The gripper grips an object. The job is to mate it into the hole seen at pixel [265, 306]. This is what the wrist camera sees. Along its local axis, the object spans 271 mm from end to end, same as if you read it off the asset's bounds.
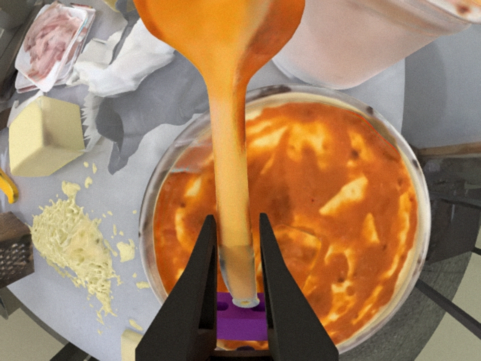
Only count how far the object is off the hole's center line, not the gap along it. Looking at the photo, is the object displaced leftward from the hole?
Yes
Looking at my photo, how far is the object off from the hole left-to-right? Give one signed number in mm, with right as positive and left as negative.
-15.9 mm
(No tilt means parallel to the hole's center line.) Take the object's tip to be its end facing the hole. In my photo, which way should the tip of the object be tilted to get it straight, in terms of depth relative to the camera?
Toward the camera
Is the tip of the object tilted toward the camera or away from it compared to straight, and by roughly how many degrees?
Away from the camera, 9°
